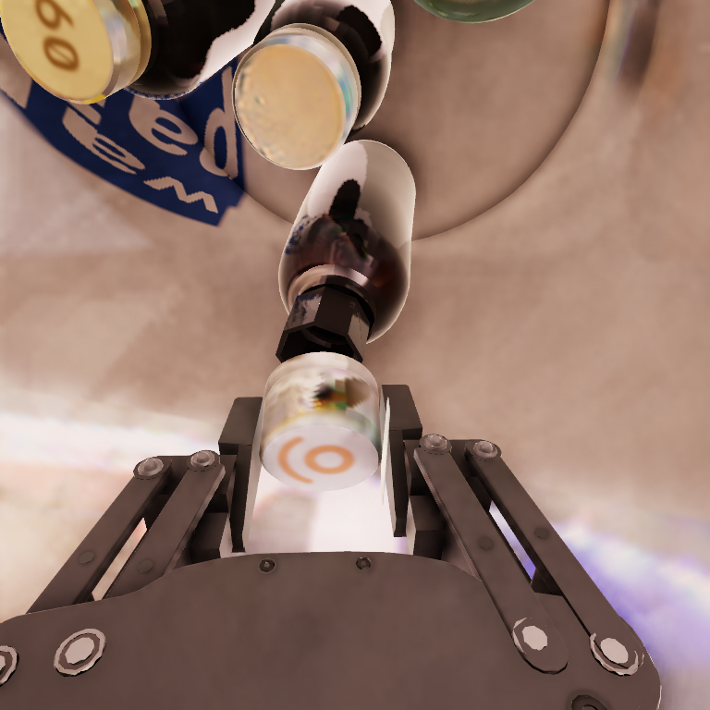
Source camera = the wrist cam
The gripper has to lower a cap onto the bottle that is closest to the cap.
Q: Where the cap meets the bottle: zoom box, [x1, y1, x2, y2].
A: [200, 300, 460, 560]
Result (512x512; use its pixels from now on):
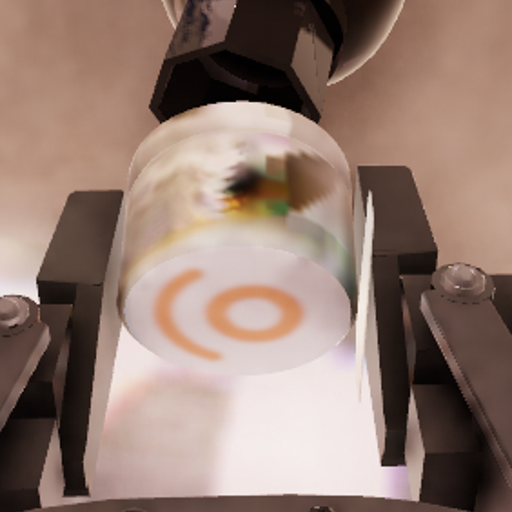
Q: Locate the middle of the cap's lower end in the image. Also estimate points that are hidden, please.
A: [241, 186]
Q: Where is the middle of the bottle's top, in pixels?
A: [233, 111]
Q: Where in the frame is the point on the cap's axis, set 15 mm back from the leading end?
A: [239, 274]
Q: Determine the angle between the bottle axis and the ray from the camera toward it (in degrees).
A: 44
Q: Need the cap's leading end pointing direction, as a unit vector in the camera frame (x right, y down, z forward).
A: [-0.03, -0.69, 0.73]
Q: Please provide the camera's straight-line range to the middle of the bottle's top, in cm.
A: 14.2 cm
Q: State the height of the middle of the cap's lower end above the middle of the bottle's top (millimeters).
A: 14.7
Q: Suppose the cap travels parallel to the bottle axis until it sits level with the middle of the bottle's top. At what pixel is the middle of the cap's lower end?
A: [259, 115]
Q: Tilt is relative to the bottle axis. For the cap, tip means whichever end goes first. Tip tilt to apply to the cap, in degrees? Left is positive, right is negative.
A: -10°
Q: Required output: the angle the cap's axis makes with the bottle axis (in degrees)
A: 10
